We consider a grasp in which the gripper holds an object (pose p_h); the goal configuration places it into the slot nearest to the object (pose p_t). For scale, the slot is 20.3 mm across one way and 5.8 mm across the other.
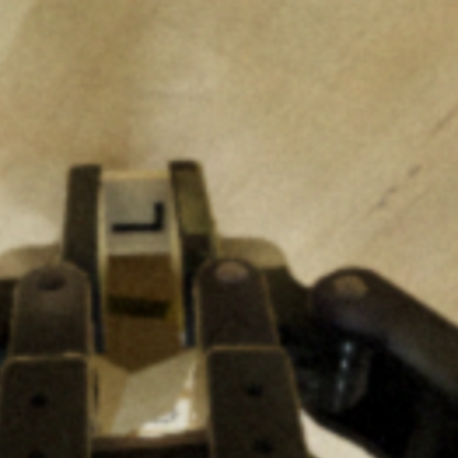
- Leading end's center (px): [140, 250]

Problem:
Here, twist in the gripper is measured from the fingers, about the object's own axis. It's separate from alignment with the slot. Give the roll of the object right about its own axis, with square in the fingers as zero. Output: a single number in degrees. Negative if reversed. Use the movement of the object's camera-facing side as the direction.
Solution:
-1
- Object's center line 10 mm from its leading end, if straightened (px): [149, 218]
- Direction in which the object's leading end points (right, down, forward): [0.00, 0.87, 0.49]
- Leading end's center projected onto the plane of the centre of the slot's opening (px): [128, 287]
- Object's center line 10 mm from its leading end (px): [138, 211]

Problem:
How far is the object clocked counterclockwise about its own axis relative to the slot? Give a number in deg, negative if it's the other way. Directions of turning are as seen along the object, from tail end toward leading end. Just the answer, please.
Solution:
-2

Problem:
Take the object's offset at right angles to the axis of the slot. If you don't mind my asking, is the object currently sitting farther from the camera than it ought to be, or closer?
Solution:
farther

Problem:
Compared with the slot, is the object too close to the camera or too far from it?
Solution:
Too far
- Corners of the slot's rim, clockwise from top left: [86, 291], [171, 302], [172, 321], [85, 311]

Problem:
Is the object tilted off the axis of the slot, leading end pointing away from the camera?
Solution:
No

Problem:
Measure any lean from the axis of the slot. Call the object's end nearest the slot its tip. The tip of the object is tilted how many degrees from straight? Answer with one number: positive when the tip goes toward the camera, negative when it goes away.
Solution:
+12°
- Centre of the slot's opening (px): [129, 306]
